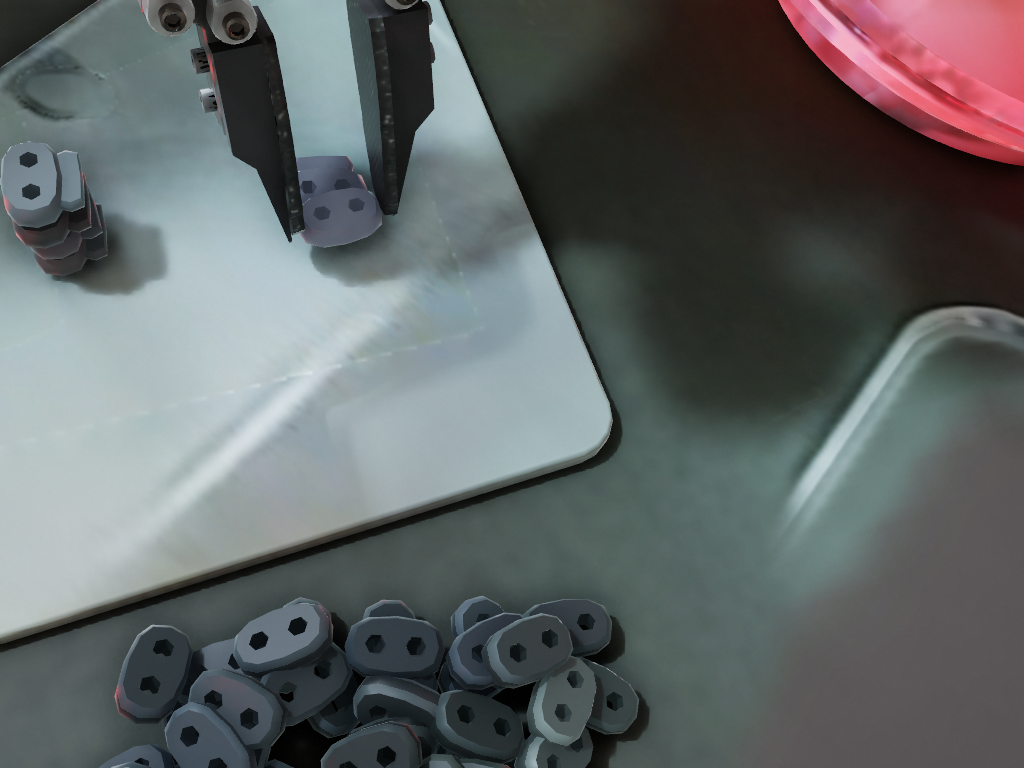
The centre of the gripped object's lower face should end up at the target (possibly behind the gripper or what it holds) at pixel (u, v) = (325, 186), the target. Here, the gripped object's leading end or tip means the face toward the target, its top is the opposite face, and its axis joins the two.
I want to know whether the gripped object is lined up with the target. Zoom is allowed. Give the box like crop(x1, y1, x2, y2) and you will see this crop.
crop(210, 150, 440, 380)
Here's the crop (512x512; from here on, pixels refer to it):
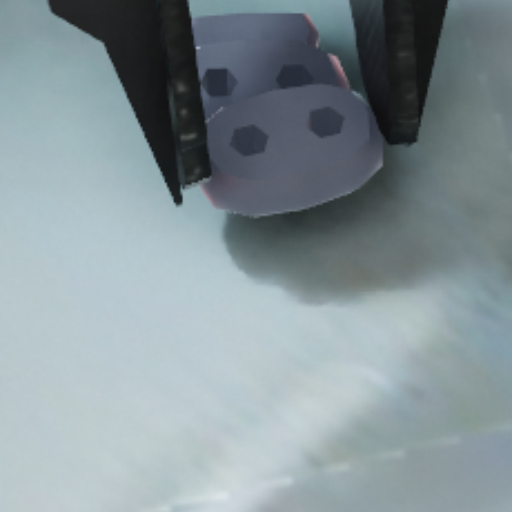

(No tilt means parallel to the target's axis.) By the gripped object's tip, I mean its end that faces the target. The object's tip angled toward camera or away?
toward

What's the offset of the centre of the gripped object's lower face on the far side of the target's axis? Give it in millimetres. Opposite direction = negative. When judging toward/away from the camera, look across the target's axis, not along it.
-13.7

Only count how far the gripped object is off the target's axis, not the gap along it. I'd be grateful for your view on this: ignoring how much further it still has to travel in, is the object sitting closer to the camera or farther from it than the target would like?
closer

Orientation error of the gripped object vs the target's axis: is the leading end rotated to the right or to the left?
Right

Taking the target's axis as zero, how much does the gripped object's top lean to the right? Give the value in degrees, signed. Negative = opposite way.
-2
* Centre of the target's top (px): [256, 80]
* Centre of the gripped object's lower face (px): [288, 168]
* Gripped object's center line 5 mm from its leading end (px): [287, 142]
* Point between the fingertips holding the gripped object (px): [290, 171]
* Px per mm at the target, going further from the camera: 7.1
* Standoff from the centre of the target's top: 2.8 mm
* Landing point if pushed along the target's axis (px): [287, 181]
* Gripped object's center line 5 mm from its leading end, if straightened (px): [289, 145]
